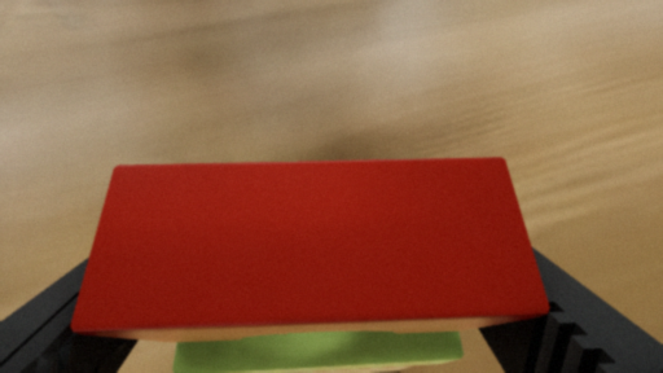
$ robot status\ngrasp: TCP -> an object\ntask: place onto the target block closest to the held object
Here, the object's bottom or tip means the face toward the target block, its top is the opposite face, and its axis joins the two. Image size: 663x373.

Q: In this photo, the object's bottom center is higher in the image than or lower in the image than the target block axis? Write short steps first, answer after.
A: Bottom at (317,276), target block at (318,291)
Gap along the axis ≈ 3.8 mm
Pushed straight on, it lands at (317,281)
Its miss has a component of 9.6 px up in the image
Scale that way ≈ 4.47 px/mm
Offset = 9.6 / 4.47 = 2.1 mm
Final answer: Higher

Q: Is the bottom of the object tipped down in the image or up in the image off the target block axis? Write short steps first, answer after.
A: Bottom at (317,276)
30 mm back along its center line: (314,232)
If it were straight, that would be at (315,215)
The difference has a component of 16.1 px down in the image
At about 6.48 px/mm, that's 16.1 / 6.48 = 2.5 mm
Its top leans asin(2.5 / 30) = 5° that way, so its bottom points up in the image
Final answer: Up

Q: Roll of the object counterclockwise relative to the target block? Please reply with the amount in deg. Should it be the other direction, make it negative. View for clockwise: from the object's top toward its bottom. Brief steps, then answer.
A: Across its bottom, its midline runs from (177,281) to (453,272)
Matched to the target block, that would run from (177,283) to (453,270)
So it's rolled about 1° clockwise
Final answer: -1
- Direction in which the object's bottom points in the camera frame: [-0.02, 0.44, 0.90]
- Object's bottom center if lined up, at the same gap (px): (318,286)
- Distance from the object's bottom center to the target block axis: 2.2 mm
